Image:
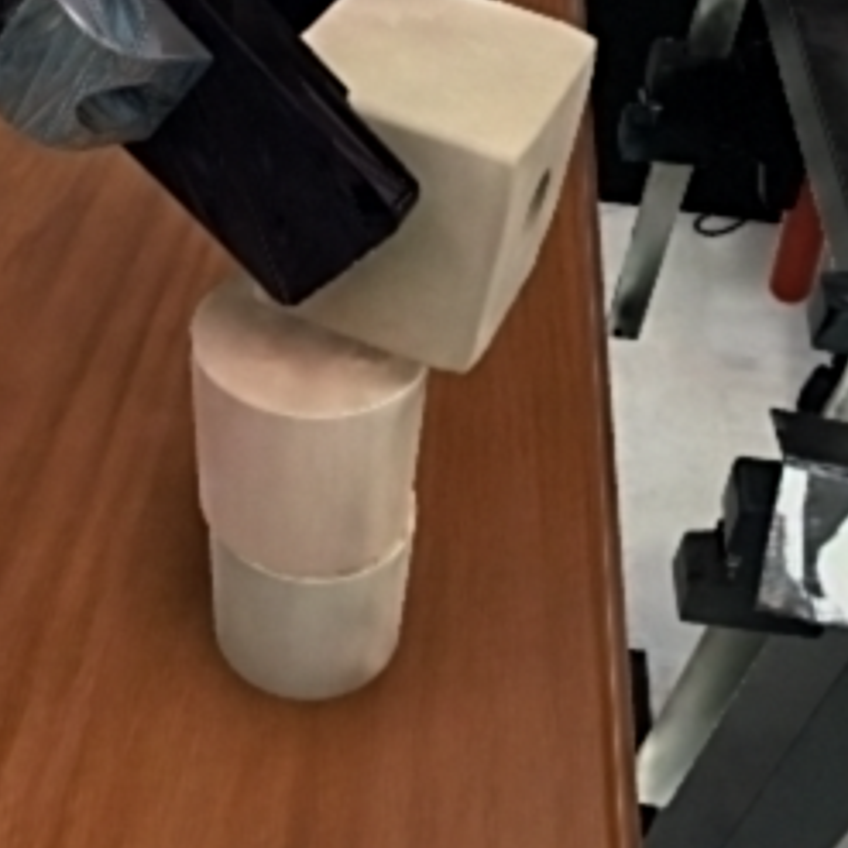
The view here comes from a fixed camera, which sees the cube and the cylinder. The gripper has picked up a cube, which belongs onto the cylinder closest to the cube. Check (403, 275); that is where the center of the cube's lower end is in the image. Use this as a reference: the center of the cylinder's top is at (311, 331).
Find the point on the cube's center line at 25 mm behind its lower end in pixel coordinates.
(434, 92)
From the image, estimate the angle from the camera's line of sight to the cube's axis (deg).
52.3°
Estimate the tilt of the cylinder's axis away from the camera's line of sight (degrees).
49.9°
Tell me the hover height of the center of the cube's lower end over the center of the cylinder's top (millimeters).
2.1 mm
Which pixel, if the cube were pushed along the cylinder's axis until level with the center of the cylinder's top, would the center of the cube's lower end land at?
(401, 288)
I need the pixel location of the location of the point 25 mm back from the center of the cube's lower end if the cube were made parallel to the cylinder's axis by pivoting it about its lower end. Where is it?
(426, 89)
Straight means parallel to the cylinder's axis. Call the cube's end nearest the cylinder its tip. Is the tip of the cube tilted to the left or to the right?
The tip is tilted to the left.
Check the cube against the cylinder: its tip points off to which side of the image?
Left
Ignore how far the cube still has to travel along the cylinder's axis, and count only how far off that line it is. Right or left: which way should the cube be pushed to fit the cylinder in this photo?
It should be pushed to the left.
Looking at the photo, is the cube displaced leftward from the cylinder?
No
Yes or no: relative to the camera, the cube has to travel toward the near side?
Yes
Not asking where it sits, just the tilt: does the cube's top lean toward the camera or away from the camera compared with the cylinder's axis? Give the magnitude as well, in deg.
toward, 0.8°
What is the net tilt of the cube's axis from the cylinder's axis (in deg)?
2.2°
